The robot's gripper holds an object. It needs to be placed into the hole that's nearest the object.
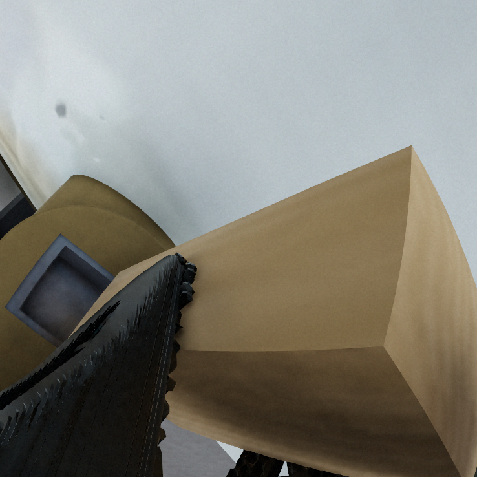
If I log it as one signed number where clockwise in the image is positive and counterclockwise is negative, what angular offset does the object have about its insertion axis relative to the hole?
4°
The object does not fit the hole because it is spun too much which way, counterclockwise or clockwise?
clockwise
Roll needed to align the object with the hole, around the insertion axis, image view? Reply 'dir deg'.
ccw 4
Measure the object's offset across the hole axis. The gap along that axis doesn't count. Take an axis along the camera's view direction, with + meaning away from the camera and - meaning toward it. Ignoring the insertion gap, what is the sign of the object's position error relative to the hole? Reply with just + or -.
+
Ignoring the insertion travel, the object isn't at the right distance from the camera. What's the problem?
It's too far from the camera.
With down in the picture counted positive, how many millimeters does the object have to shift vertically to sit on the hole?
-16.8 mm
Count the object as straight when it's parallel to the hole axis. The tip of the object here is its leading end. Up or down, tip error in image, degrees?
Up 4°
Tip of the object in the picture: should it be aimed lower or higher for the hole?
lower
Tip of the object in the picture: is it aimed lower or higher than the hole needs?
higher
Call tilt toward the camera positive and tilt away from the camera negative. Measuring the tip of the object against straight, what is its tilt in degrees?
-5°
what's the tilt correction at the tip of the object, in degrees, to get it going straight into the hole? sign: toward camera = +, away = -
+5°
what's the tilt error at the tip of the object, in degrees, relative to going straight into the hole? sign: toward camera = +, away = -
-5°
